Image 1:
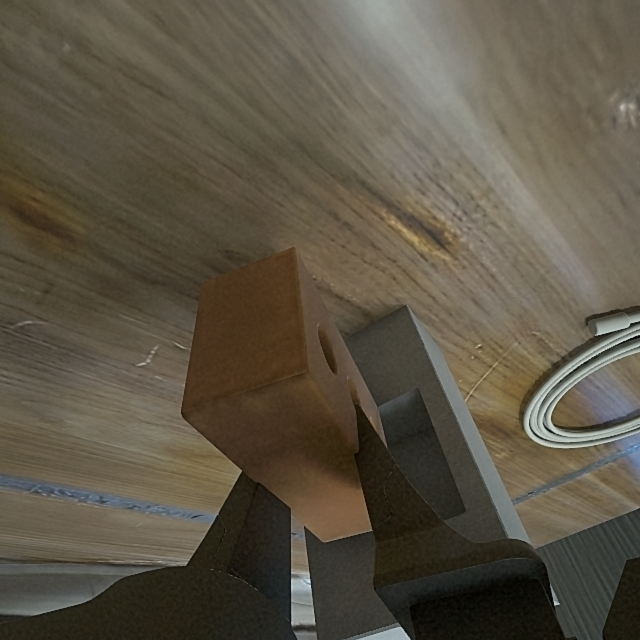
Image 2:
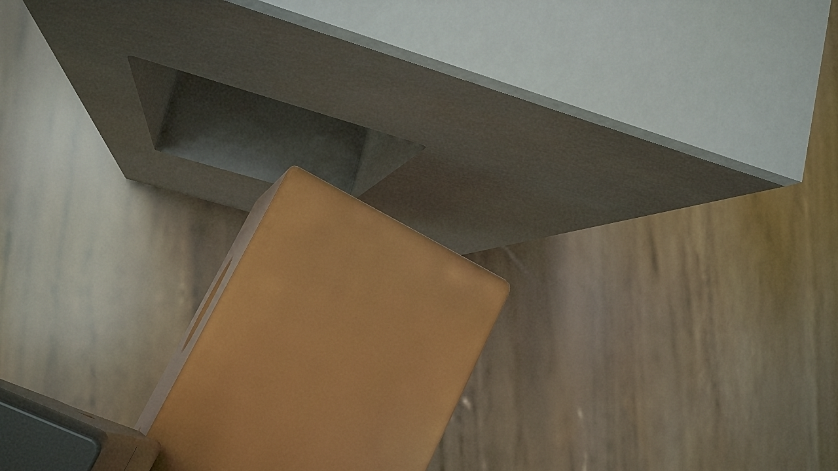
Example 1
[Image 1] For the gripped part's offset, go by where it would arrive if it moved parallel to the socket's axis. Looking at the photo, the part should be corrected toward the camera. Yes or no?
Yes
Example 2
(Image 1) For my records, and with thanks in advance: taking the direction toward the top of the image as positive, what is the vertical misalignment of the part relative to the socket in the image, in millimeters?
-15 mm
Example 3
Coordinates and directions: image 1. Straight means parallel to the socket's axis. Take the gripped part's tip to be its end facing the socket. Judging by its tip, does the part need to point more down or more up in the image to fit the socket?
up
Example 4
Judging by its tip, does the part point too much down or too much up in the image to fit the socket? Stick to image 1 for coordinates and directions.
down
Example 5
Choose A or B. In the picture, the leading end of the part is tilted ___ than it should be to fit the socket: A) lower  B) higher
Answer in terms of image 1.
A
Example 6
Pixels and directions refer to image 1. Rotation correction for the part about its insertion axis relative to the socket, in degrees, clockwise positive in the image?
-2
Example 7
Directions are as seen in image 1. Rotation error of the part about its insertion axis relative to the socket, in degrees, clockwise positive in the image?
+2
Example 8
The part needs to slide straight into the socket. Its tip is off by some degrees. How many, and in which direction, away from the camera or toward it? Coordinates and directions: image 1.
6 degrees, away from the camera.
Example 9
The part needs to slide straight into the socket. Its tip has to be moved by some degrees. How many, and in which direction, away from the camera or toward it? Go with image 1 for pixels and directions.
6 degrees, toward the camera.
